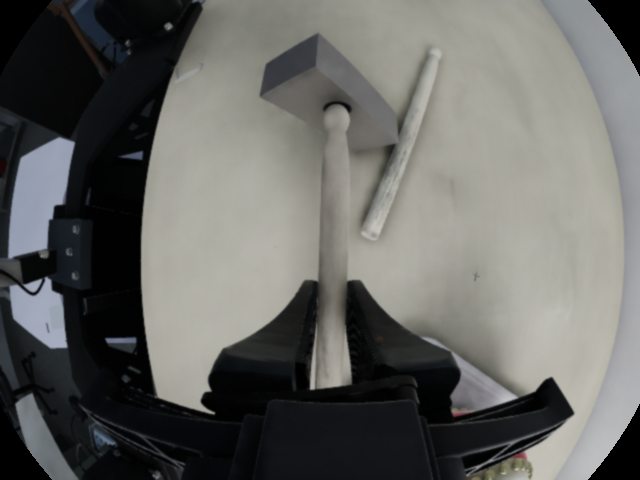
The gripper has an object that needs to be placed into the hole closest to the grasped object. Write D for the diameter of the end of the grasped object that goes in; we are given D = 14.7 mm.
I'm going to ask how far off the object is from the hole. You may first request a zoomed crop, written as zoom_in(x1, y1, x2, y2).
zoom_in(280, 60, 400, 180)
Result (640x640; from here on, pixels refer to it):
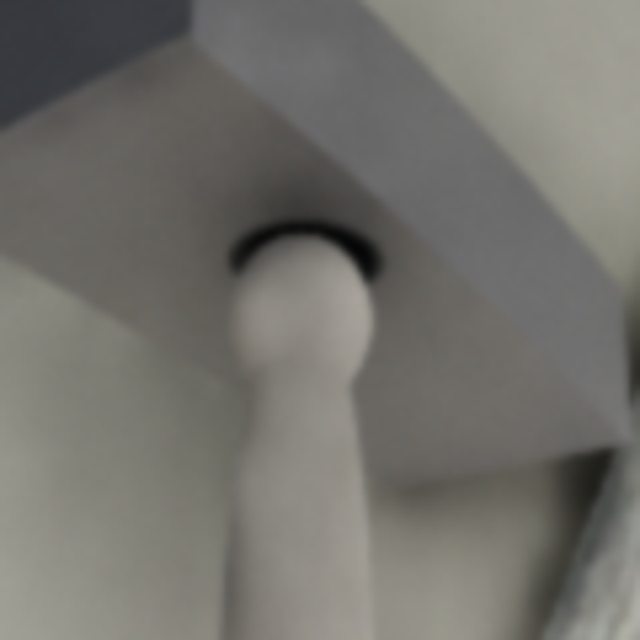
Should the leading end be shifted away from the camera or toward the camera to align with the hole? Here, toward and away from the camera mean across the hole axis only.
Away
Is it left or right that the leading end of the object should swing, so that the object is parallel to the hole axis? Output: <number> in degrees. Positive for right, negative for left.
1
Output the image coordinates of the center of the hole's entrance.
(306, 262)
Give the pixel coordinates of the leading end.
(300, 242)
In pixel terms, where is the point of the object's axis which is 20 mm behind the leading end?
(299, 403)
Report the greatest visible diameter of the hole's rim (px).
139
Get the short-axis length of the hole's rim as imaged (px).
72
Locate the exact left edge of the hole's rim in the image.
(236, 260)
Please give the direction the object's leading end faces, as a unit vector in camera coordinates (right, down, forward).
[0.03, -1.00, 0.04]
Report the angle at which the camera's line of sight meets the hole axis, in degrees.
57
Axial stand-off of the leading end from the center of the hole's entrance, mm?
2.2 mm
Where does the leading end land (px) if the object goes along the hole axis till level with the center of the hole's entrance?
(301, 226)
